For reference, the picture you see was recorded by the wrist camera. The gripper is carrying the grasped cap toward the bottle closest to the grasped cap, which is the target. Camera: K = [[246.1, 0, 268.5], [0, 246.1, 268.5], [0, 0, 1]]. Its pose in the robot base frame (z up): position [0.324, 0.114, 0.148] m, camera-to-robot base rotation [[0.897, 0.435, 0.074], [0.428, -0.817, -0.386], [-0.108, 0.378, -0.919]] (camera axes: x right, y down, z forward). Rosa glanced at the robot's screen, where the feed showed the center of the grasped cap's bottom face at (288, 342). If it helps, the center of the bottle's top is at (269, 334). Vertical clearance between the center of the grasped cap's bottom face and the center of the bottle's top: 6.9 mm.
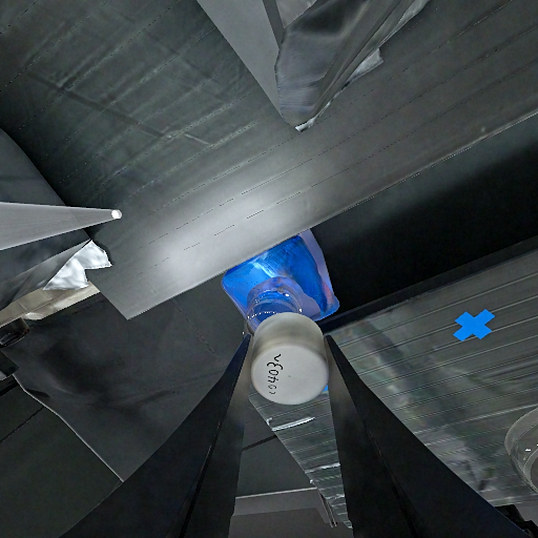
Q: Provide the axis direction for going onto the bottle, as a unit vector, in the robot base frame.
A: [0.00, 0.00, -1.00]
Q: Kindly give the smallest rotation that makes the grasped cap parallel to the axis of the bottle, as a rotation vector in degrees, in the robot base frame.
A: [3, -2, 0]
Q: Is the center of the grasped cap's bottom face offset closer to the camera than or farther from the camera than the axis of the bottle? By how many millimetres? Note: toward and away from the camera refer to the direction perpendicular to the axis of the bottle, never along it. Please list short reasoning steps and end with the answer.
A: Leading end at (288, 342), bottle at (269, 334)
Gap along the axis ≈ 6.9 mm
Pushed straight on, it lands at (288, 335)
Its miss has a component of 2.0 px closer to the camera
Scale that way ≈ 1.35 px/mm
Offset = 2.0 / 1.35 = 1.5 mm
Answer: closer, 1.5 mm
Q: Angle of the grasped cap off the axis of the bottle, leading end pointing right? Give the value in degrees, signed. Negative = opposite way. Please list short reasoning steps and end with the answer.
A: Leading end at (288, 342)
20 mm back along its center line: (289, 367)
If it were straight, that would be at (286, 368)
The difference has a component of 2.2 px right
At about 2.01 px/mm, that's 2.2 / 2.01 = 1.1 mm
Its back end leans asin(1.1 / 20) = 3° that way, so its leading end points left
Answer: -3
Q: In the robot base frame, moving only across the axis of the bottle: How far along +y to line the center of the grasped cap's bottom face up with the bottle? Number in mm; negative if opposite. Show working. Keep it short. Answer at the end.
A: Move right ≈ -11.7 mm, along [0.93, 0.36, 0.00]
Move farther from the camera ≈ 1.5 mm, along [0.36, -0.93, 0.00]
y: -11.7 × 0.36 + 1.5 × -0.93 = -5.6 mm
Answer: -5.6
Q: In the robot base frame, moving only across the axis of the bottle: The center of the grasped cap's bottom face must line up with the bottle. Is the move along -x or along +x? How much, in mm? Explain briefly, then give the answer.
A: Move right ≈ -11.7 mm, along [0.93, 0.36, 0.00]
Move farther from the camera ≈ 1.5 mm, along [0.36, -0.93, 0.00]
x: -11.7 × 0.93 + 1.5 × 0.36 = -10.3 mm
Answer: -x, 10.3 mm
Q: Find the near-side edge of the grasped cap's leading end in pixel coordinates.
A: (292, 312)
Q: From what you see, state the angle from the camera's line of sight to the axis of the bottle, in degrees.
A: 38°
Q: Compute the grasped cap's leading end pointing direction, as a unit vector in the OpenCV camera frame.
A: [0.05, -0.35, 0.94]
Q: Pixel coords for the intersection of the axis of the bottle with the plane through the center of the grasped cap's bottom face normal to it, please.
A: (267, 342)
